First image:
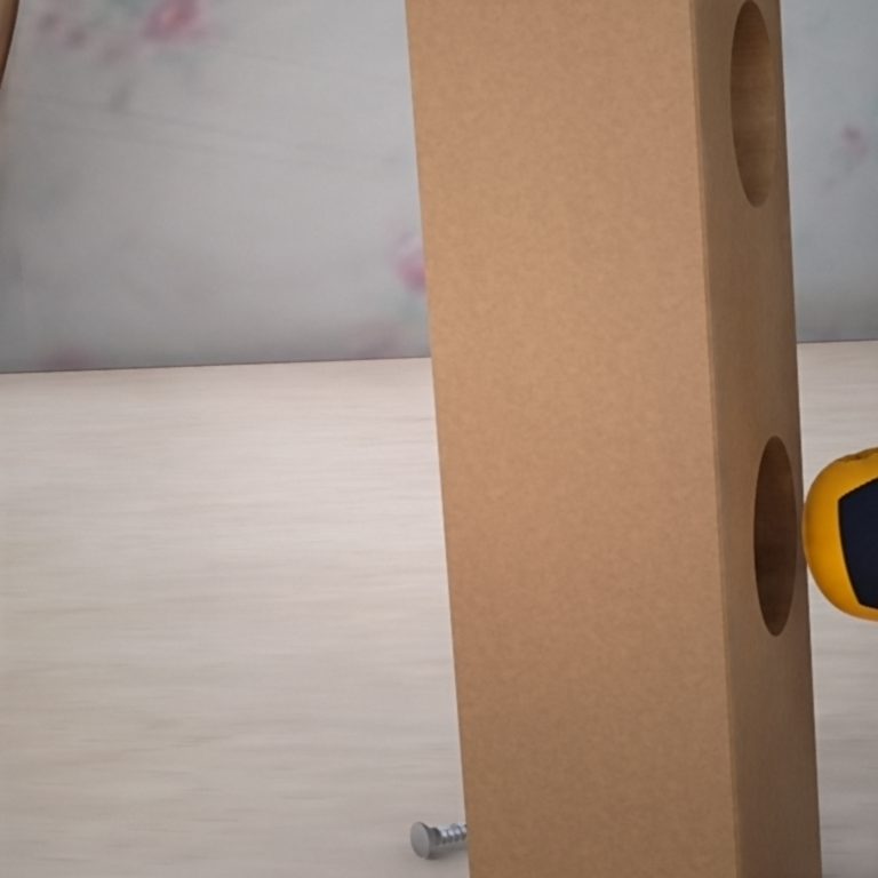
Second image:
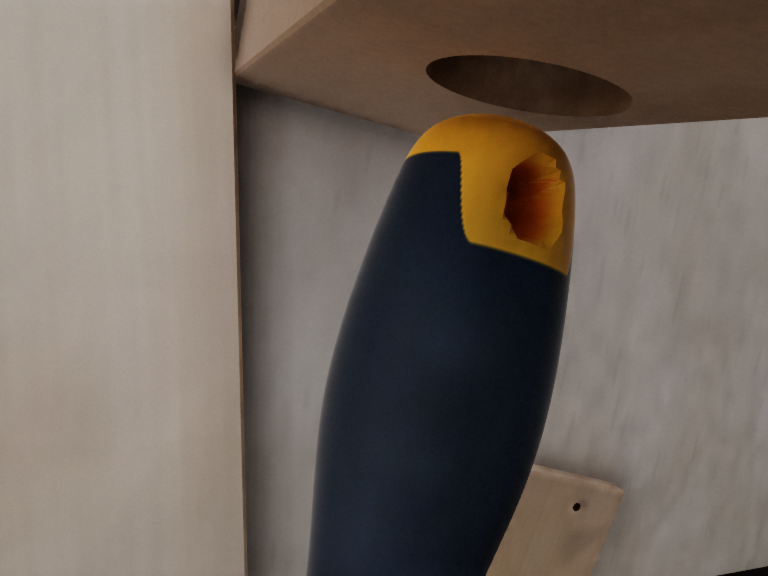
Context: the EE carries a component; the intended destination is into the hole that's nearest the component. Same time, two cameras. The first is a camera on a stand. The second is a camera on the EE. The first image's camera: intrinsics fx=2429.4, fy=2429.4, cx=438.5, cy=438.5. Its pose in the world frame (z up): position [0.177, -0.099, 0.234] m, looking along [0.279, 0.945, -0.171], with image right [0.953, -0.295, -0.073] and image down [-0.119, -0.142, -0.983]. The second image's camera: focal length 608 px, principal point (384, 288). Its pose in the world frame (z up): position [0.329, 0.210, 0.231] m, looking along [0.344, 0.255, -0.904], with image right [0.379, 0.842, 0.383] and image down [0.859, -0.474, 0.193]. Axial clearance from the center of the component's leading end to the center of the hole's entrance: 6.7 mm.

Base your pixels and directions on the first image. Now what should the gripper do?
Tilt the component's tail end 7° toward the bottom of the picture and 9° further from the camera, pivoting on its leading end. Shift the component 1 mm toward the top of the picture and 2 mm further from the camera. Then guide it straight in.
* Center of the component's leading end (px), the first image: (812, 543)
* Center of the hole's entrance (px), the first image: (776, 535)
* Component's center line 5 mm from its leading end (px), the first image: (840, 539)
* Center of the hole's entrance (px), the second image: (525, 89)
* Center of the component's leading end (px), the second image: (500, 126)
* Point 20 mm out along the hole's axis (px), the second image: (497, 210)
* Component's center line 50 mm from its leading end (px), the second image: (426, 426)
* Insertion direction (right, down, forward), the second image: [0.21, -0.97, -0.12]
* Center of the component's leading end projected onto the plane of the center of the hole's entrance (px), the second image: (510, 85)
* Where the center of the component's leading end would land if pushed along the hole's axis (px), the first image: (773, 543)

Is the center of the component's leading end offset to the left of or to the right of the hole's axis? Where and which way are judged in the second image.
Left

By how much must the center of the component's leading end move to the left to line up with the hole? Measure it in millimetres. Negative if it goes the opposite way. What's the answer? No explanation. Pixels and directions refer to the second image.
-3
